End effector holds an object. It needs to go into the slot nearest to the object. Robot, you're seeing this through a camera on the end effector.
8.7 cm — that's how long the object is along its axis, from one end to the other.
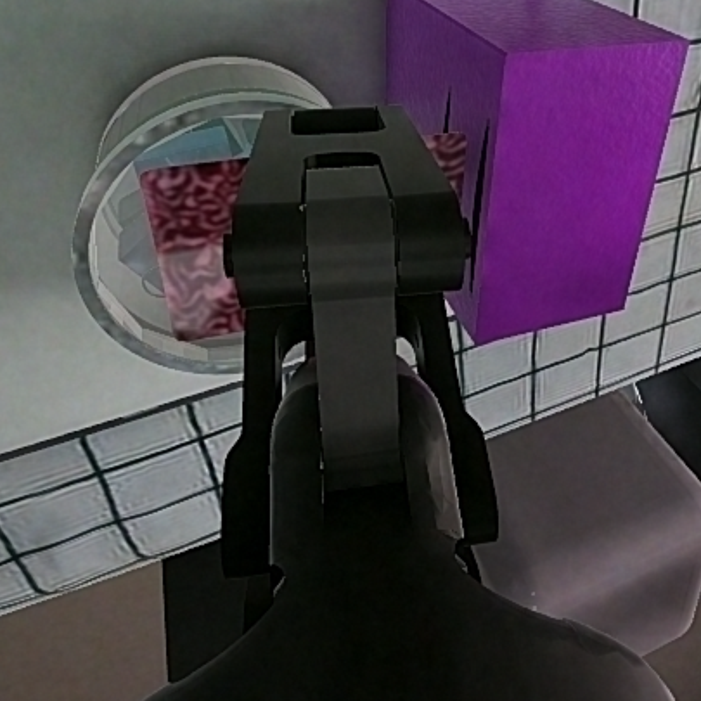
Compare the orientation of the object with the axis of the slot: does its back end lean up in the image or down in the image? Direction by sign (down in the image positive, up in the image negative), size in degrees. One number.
-1
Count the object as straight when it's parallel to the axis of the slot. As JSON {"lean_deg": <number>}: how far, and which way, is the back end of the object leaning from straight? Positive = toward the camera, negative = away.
{"lean_deg": -4}
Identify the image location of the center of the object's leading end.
(461, 215)
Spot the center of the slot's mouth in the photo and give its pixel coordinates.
(476, 212)
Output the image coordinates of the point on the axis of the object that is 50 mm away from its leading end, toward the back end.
(295, 239)
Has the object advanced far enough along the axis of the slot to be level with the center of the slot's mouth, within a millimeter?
No
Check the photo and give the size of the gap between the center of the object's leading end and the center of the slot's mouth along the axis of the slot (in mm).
5 mm
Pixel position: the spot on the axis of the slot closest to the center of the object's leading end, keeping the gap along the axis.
(461, 214)
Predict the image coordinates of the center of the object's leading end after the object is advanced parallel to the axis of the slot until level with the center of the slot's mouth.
(476, 212)
